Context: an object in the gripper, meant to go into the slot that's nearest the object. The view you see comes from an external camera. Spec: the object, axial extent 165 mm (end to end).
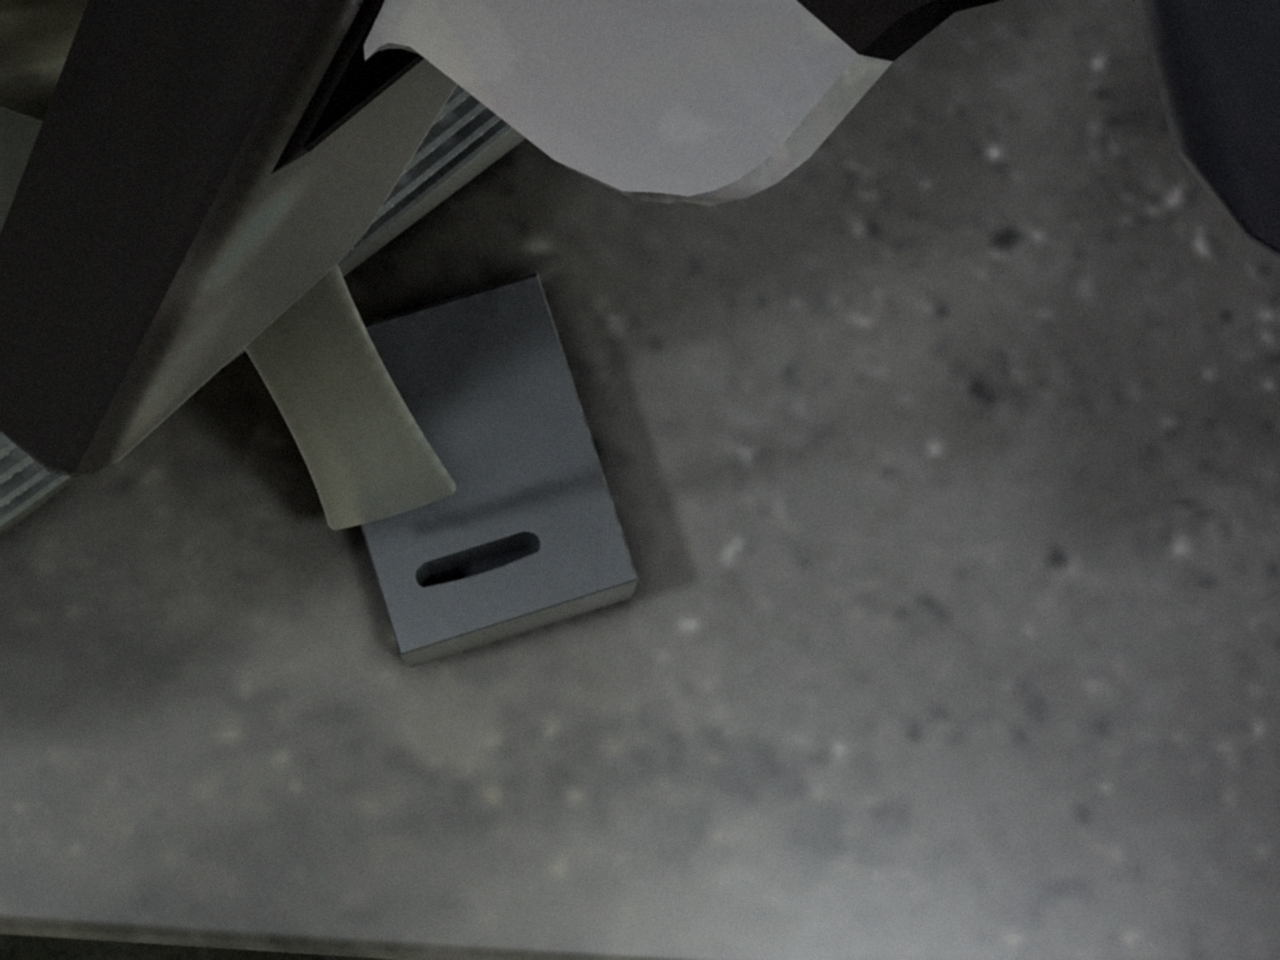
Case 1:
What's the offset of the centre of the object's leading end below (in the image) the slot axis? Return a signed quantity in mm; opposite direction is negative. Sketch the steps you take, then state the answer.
Bottom at (393, 506), slot at (478, 559)
Gap along the axis ≈ 15.9 mm
Pushed straight in, it lands at (403, 529)
Its miss has a component of 29.9 px up in the image
Scale that way ≈ 8.42 px/mm
Offset = 29.9 / 8.42 = 3.6 mm
So: -3.6
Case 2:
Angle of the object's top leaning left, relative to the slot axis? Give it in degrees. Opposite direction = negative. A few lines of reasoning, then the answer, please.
Bottom at (393, 506)
50 mm back along its center line: (342, 420)
If it were straight, that would be at (345, 405)
The difference has a component of 2.5 px left
At about 12.13 px/mm, that's 2.5 / 12.13 = 0.2 mm
Its top leans asin(0.2 / 50) = 0° that way
So: 0
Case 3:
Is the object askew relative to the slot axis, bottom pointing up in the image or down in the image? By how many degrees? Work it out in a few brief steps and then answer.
Bottom at (393, 506)
50 mm back along its center line: (342, 420)
If it were straight, that would be at (345, 405)
The difference has a component of 15.2 px down in the image
At about 11.77 px/mm, that's 15.2 / 11.77 = 1.3 mm
Its top leans asin(1.3 / 50) = 1° that way, so its bottom points up in the image
So: 1° up
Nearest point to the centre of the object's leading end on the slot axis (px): (473, 539)
